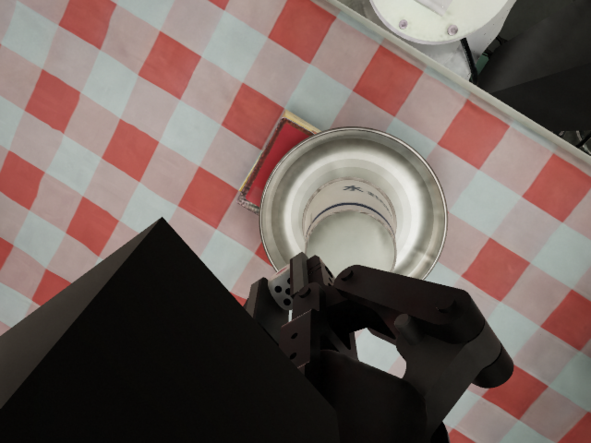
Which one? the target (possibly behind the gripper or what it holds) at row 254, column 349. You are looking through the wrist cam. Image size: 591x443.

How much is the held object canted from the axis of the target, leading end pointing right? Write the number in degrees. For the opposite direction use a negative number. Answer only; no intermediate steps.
2
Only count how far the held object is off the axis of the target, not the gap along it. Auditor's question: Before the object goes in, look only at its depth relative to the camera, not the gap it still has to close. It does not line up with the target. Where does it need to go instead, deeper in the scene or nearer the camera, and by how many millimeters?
Nearer the camera, 10 mm
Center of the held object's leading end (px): [294, 280]
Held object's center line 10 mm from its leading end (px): [291, 286]
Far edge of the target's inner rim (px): [342, 296]
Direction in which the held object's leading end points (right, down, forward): [0.14, -0.17, 0.98]
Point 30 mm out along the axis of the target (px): [350, 271]
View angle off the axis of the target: 16°
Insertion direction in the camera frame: [0.12, -0.19, 0.97]
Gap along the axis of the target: 31 mm
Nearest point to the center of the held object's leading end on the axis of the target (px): [350, 271]
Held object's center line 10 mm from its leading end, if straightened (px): [291, 287]
